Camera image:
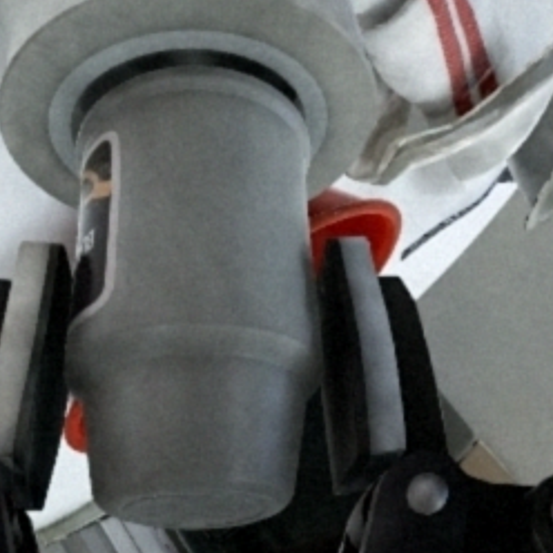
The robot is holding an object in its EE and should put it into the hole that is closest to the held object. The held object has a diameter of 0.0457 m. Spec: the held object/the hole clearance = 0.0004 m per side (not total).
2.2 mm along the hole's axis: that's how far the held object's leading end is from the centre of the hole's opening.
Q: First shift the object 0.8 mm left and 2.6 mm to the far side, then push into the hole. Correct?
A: No. That move goes the wrong way. Tilt the object's back end 6 degrees to the far side, pivoting on its leading end. Move the object 0.8 mm left and 2.6 mm to the near side. Then guide it straight in.
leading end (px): (192, 150)
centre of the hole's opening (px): (188, 133)
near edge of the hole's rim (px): (185, 47)
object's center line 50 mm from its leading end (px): (197, 384)
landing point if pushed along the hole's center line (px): (192, 142)
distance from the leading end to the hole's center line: 2.7 mm
